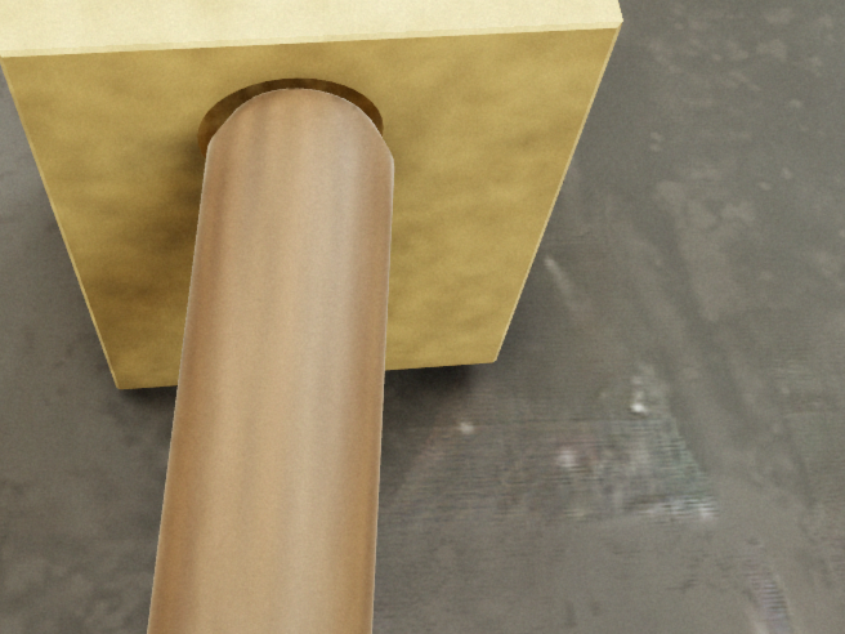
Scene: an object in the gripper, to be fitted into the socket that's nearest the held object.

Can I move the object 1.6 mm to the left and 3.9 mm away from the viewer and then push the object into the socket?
Not yet. Swing the object's tail end 8° to the right, pivoting on its leading end. Then make that move, and guide it straight in.

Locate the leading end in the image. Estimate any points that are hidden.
[303, 130]

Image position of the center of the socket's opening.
[291, 136]

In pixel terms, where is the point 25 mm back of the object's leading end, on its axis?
[287, 317]

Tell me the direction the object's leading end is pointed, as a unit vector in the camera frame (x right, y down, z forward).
[0.05, -0.88, 0.48]

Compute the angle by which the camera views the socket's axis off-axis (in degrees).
55

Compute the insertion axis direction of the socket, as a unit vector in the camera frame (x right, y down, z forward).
[-0.10, -0.88, 0.46]

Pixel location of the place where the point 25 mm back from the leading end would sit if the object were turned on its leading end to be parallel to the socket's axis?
[321, 318]

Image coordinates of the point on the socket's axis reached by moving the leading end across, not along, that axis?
[292, 150]

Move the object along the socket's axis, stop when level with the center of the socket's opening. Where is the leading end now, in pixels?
[302, 116]

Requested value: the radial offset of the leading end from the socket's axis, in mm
4.2
